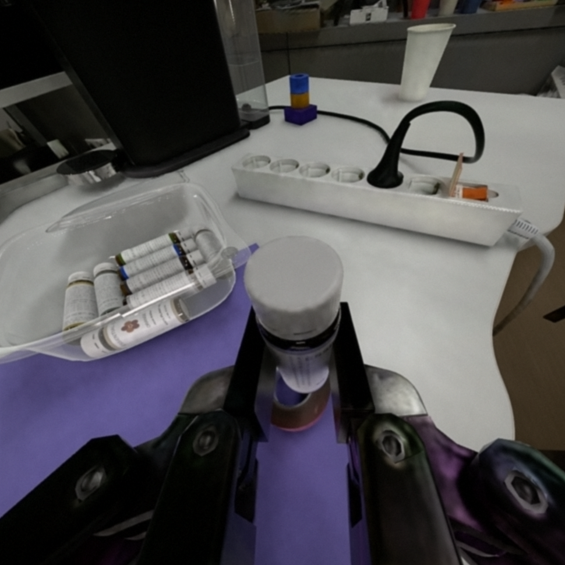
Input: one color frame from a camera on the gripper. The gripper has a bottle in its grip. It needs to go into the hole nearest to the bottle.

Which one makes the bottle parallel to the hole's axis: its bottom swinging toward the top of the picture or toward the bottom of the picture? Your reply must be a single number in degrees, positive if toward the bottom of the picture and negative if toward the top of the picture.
0

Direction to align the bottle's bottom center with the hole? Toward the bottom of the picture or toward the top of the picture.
up

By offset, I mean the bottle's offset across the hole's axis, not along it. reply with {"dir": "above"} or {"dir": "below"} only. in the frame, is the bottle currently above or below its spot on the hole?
{"dir": "below"}
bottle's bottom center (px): (305, 369)
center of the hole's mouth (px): (291, 382)
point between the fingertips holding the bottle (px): (301, 321)
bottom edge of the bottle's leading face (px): (305, 394)
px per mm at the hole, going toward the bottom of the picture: 1.6
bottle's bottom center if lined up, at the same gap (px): (285, 367)
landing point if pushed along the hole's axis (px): (306, 384)
